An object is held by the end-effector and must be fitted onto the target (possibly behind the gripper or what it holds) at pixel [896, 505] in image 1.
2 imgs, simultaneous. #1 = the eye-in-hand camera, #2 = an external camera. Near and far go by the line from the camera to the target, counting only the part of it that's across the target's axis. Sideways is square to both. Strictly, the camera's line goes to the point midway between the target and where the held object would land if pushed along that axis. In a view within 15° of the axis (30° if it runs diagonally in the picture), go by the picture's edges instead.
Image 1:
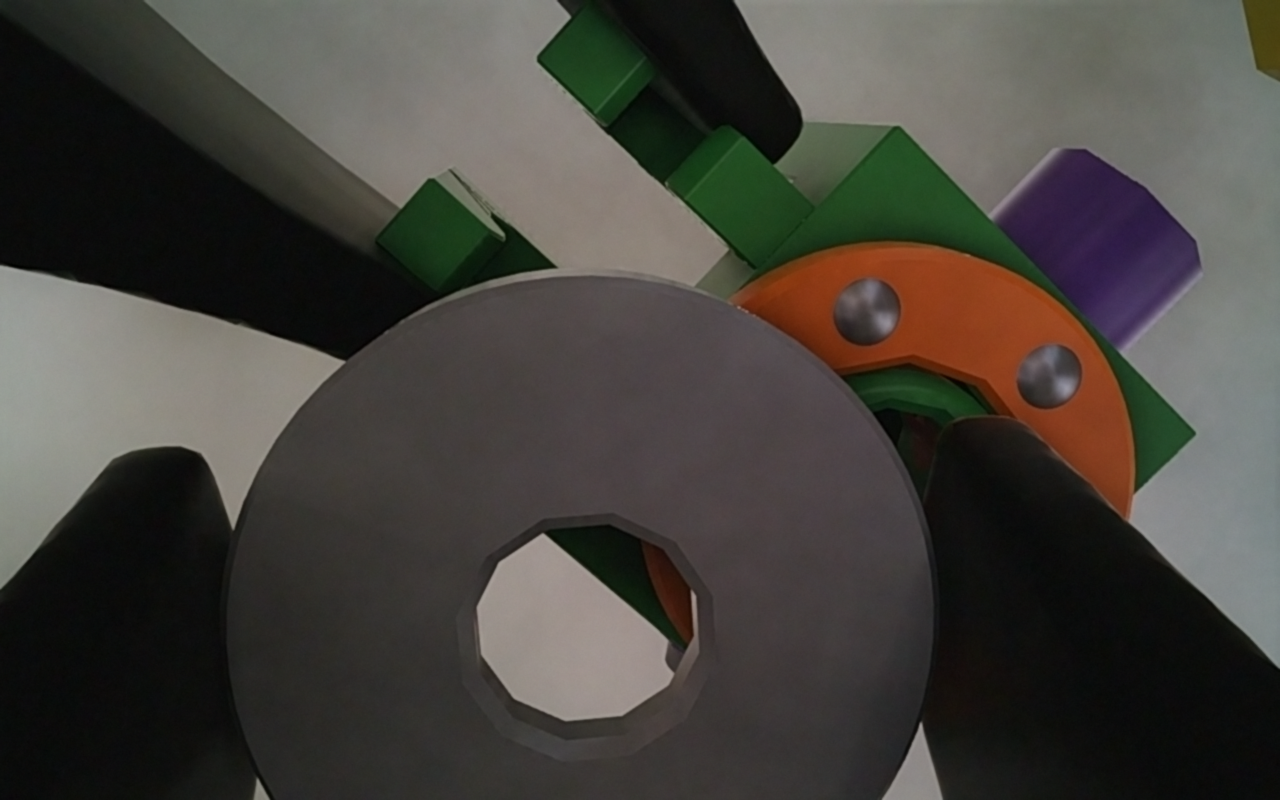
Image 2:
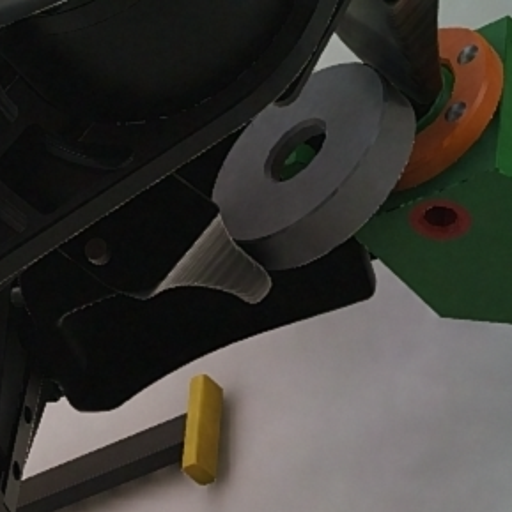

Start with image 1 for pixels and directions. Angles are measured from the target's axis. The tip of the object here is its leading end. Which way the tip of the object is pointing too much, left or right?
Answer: It points too much to the left.
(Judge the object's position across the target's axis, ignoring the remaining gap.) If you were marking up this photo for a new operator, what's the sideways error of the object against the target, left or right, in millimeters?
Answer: Left, 24.2 mm
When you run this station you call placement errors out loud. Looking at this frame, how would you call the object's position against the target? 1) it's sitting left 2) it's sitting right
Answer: 1
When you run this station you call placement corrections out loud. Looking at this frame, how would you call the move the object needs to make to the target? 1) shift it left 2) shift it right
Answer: 2
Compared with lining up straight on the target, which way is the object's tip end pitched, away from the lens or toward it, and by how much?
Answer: Away from the lens, 4°
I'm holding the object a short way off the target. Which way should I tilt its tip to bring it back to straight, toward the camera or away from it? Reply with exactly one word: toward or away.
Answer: toward
